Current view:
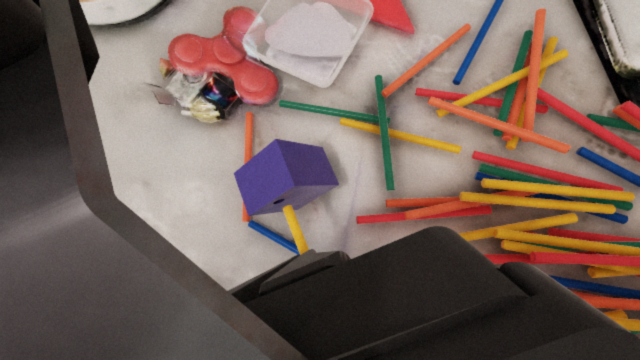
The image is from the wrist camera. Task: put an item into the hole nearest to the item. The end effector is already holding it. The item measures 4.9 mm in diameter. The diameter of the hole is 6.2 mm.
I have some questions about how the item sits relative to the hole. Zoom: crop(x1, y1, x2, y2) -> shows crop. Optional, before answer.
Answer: crop(260, 170, 360, 270)
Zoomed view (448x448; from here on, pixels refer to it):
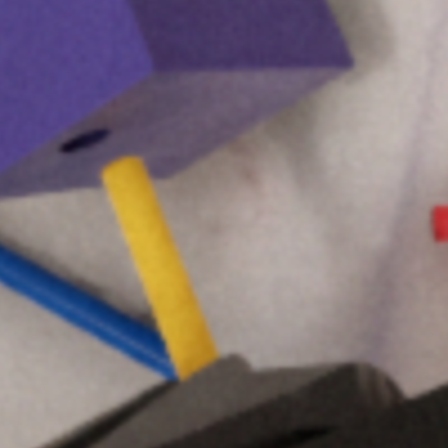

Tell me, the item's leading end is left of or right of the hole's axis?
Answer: right

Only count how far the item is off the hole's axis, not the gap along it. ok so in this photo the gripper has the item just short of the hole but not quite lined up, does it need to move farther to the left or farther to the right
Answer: farther to the left

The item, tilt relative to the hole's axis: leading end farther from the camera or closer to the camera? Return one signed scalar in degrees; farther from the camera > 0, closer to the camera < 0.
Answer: 4
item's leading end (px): [120, 164]
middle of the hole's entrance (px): [85, 140]
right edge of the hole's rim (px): [110, 130]
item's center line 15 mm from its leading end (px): [168, 288]
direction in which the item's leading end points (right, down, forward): [-0.38, -0.86, 0.33]
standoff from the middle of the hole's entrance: 5 mm
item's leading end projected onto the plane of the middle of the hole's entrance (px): [106, 127]
